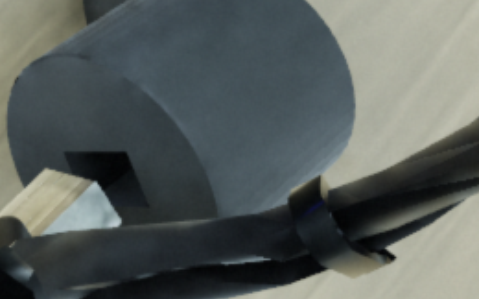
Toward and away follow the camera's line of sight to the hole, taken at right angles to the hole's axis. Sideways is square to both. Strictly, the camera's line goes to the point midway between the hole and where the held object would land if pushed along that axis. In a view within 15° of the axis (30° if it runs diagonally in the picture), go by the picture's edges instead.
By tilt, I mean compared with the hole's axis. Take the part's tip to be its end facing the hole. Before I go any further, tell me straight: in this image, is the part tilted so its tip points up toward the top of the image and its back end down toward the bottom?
Yes
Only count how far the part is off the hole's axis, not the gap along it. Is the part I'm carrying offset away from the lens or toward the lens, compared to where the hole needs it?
It's offset toward the lens.
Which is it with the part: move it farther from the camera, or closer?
Move it farther from the camera, 3 mm.
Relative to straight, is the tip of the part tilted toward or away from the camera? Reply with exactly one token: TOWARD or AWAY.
TOWARD
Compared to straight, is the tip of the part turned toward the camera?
Yes
